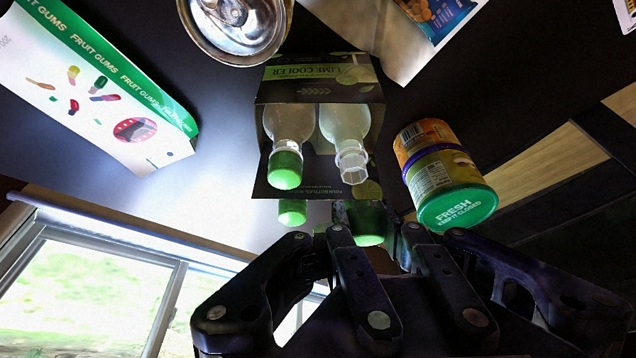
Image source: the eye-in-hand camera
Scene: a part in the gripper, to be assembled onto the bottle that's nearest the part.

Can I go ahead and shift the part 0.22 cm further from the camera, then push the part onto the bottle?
No. Swing the part's back end 3 degrees to the right and 12 degrees nearer to the camera, pivoting on its leading end. Then make that move, and guide it straight on.
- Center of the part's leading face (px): (361, 213)
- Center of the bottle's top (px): (354, 175)
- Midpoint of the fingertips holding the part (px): (360, 213)
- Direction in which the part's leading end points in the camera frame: [-0.03, -0.83, 0.55]
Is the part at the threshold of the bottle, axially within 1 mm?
No
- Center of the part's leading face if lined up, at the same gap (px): (361, 215)
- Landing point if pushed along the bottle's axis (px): (354, 174)
